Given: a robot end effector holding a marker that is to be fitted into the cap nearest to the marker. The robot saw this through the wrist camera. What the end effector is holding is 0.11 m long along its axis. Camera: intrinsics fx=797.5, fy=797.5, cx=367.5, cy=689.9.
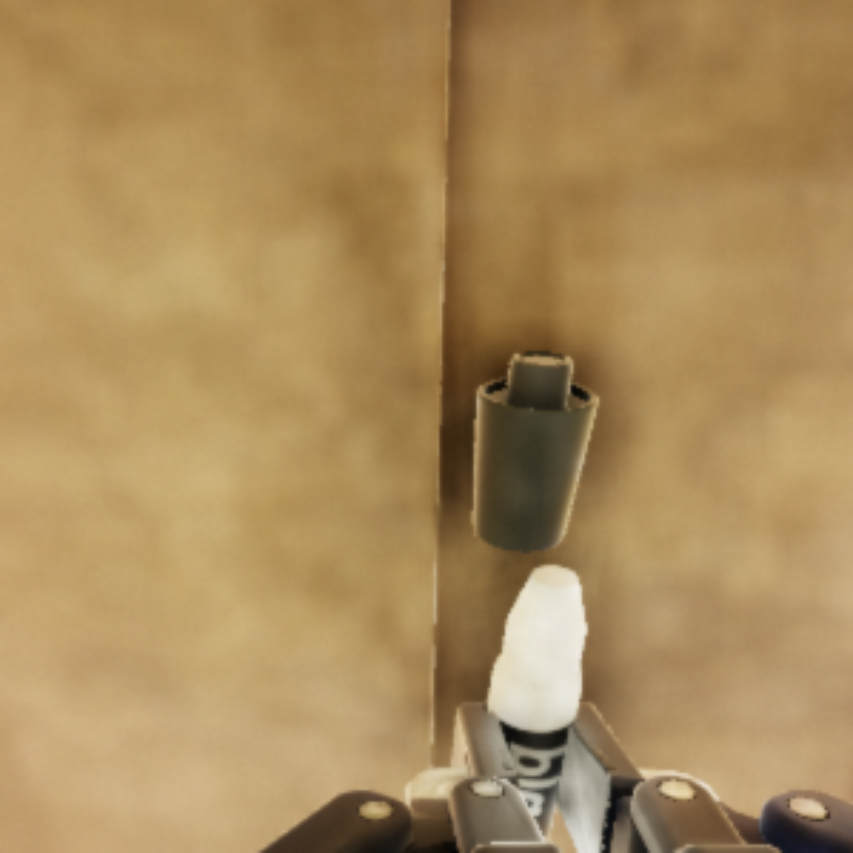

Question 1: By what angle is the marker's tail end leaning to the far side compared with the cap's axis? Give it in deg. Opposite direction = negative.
0

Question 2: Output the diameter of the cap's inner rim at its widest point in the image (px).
88 px

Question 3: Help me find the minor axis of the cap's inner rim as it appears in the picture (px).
37 px

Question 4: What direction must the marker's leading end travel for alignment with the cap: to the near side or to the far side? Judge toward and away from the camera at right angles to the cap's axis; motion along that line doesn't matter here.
Near side

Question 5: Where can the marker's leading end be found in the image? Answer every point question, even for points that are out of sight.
(555, 576)

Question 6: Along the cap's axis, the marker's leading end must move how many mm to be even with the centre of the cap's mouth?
8.9 mm

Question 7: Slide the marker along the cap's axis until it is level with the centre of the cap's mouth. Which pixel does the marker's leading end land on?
(563, 530)

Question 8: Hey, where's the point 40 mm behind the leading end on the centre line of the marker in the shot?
(524, 747)

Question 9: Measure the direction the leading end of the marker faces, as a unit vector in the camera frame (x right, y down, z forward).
[0.02, -0.80, -0.61]

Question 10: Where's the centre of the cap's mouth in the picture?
(518, 530)
